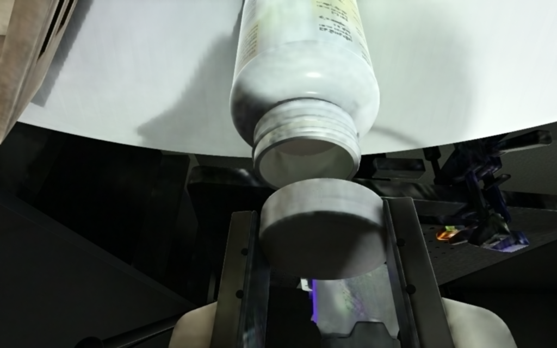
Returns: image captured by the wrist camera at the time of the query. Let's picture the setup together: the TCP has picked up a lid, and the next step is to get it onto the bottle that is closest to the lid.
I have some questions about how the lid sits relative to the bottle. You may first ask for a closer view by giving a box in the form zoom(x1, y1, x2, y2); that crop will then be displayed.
zoom(180, 50, 440, 310)
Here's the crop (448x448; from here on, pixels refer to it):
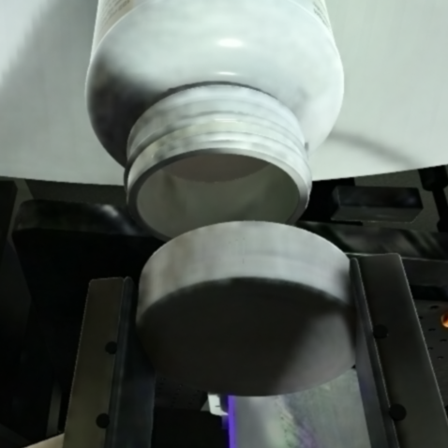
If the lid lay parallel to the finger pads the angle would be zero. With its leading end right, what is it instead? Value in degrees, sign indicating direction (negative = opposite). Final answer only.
0
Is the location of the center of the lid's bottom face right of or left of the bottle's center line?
right
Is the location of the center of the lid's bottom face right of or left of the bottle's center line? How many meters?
right, 0.0044 m
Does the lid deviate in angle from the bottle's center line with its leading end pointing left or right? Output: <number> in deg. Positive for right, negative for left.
+2
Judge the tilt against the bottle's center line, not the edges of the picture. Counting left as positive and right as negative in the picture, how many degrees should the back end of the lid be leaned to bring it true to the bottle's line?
-2°
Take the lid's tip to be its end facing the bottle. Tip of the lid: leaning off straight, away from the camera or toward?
Away
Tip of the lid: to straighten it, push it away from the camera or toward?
Toward
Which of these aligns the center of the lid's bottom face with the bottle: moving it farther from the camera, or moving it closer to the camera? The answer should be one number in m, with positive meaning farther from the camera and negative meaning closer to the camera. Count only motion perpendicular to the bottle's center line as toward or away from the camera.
-0.0065
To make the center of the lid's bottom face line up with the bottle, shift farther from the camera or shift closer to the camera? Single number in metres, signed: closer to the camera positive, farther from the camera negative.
+0.0065
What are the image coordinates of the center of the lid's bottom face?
(245, 293)
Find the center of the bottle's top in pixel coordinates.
(216, 206)
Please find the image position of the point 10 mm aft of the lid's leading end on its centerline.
(247, 340)
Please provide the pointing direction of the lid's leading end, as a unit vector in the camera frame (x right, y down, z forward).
[0.07, -0.72, 0.69]
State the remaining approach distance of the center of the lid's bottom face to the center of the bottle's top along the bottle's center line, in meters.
0.0157 m
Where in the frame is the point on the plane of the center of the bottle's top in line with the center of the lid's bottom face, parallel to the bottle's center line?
(240, 222)
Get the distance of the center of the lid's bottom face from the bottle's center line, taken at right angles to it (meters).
0.0078 m
